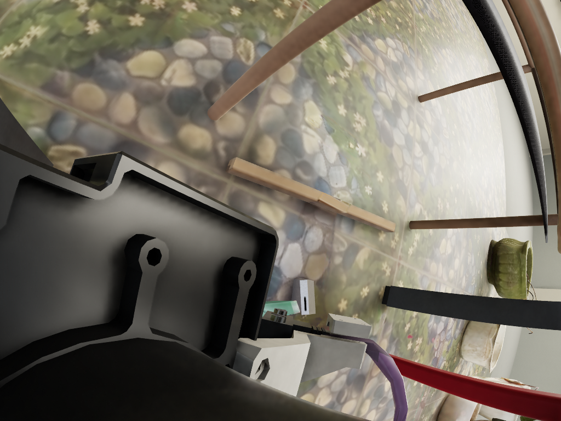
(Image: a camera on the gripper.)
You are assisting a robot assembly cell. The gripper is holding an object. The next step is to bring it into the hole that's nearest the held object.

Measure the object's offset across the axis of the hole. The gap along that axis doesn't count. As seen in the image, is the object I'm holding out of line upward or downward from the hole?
downward

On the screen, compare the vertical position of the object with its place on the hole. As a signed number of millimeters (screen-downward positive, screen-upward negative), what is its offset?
+3.0 mm

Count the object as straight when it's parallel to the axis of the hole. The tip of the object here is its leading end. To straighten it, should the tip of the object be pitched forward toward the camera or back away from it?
The tip should be pitched back away from the camera.

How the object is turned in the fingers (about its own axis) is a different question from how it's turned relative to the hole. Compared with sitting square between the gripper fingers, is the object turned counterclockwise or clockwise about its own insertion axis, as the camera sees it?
Counterclockwise

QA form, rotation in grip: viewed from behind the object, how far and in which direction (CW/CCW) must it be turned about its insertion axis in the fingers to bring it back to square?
33° CW

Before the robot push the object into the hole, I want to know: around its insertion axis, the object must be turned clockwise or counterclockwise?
Clockwise
